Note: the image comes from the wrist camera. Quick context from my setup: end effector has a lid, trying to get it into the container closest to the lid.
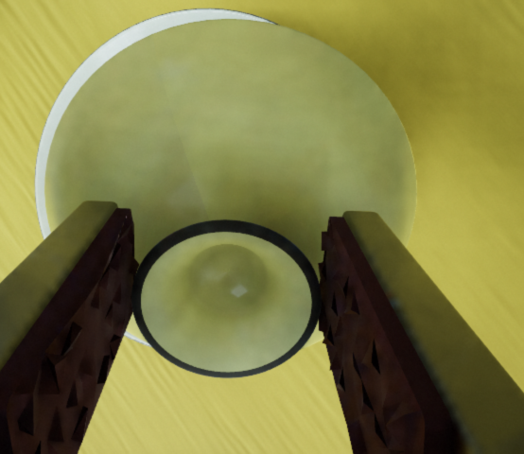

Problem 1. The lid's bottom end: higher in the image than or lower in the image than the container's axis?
Lower
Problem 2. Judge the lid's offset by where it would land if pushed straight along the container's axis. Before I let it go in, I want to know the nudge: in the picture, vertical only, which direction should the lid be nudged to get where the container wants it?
Up
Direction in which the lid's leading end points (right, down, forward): [0.01, -0.45, 0.90]
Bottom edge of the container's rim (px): x=195, y=348
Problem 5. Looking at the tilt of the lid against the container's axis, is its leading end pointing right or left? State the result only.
Left
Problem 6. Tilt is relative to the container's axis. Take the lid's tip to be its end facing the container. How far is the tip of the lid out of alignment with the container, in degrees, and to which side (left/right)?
6 degrees, left
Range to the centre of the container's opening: 12.1 cm
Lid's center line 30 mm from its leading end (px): x=226, y=303
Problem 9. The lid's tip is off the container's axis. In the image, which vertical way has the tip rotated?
Up
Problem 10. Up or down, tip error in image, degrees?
Up 27°
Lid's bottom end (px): x=230, y=217
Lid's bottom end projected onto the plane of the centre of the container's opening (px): x=243, y=219
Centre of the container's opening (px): x=195, y=181
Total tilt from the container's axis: 27°
